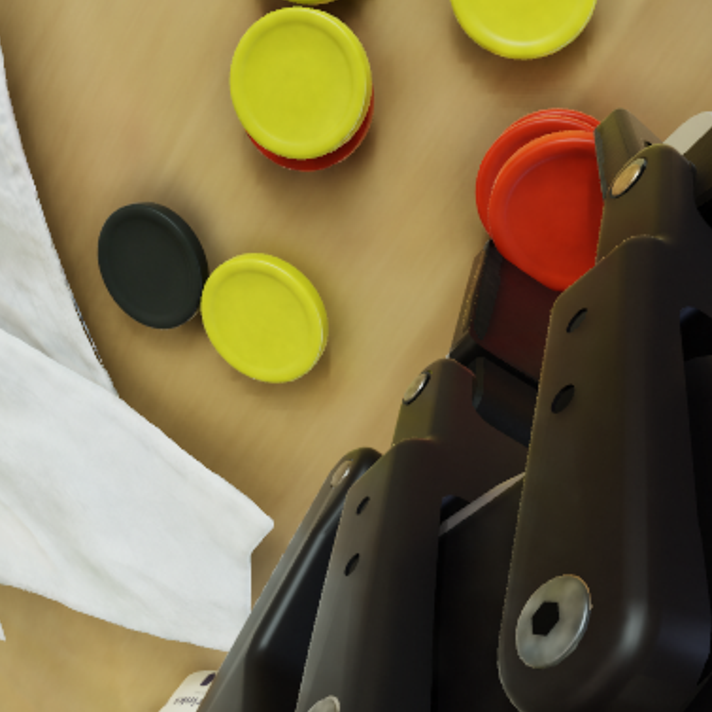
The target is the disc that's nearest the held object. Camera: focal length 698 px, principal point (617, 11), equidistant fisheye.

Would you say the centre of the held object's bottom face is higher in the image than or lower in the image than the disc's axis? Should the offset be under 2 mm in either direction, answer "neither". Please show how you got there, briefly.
Leading end at (574, 208), disc at (553, 195)
Gap along the axis ≈ 8.7 mm
Pushed straight on, it lands at (572, 199)
Its miss has a component of 3.9 px down in the image
Scale that way ≈ 4.8 px/mm
Offset = 3.9 / 4.8 = 0.8 mm
=> neither
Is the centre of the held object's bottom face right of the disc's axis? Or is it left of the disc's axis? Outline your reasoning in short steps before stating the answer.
Leading end at (574, 208), disc at (553, 195)
Gap along the axis ≈ 8.7 mm
Pushed straight on, it lands at (572, 199)
Its miss has a component of 19.6 px right
Scale that way ≈ 4.96 px/mm
Offset = 19.6 / 4.96 = 4.0 mm
=> Right
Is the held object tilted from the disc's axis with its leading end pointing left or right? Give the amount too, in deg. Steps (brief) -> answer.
Leading end at (574, 208)
10 mm back along its center line: (575, 230)
If it were straight, that would be at (576, 220)
The difference has a component of 0.9 px left
At about 5.68 px/mm, that's 0.9 / 5.68 = 0.2 mm
Its rear end leans asin(0.2 / 10) = 1° that way, so its leading end points right
=> Right, 1°
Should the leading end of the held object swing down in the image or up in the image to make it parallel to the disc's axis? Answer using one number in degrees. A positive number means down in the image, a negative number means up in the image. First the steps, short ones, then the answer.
Leading end at (574, 208)
10 mm back along its center line: (575, 230)
If it were straight, that would be at (576, 220)
The difference has a component of 10.0 px down in the image
At about 5.44 px/mm, that's 10.0 / 5.44 = 1.8 mm
Its rear end leans asin(1.8 / 10) = 10° that way, so its leading end points up in the image
=> 10
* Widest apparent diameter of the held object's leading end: 167 px
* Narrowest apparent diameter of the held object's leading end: 151 px
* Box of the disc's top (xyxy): [474, 118, 630, 270]
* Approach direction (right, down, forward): [-0.09, 0.06, 0.99]
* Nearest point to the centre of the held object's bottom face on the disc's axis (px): (553, 204)
